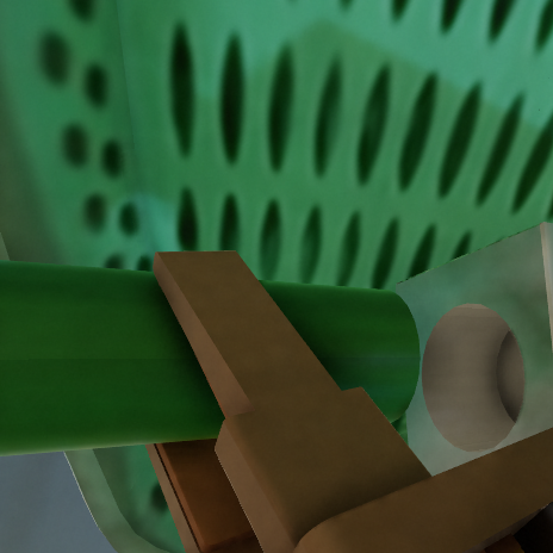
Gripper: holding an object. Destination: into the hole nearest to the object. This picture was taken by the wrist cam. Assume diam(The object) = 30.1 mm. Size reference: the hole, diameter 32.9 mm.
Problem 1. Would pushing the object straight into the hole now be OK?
No. Shift the object 5 mm down in the image and 12 mm closer to the camera. Then slide it straight in.
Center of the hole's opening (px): (467, 377)
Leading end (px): (380, 357)
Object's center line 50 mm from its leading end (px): (139, 357)
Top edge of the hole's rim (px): (464, 303)
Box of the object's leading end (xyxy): [347, 289, 420, 423]
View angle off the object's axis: 58°
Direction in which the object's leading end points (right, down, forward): [0.84, -0.02, 0.54]
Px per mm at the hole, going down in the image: 4.5
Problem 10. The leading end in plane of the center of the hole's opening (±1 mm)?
No
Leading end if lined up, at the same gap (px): (412, 380)
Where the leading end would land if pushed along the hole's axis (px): (432, 356)
